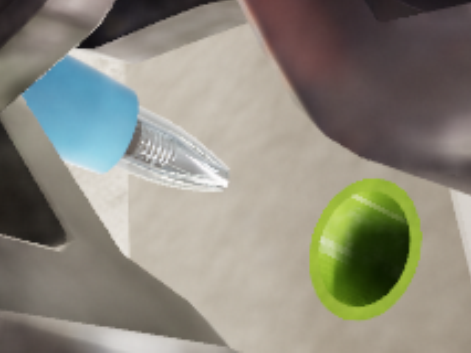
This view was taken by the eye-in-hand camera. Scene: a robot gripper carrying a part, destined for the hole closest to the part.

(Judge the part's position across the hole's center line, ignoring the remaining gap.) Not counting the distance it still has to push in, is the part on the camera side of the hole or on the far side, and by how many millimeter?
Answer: On the camera side, 1.7 mm.
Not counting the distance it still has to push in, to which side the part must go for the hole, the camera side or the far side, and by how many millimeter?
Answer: To the far side, 1.7 mm.
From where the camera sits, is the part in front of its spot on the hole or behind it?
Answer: in front
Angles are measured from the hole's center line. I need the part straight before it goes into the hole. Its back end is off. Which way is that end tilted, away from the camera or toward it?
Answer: Away from the camera.
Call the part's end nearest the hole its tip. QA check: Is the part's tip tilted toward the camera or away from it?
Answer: The tip is tilted 9° toward the camera.
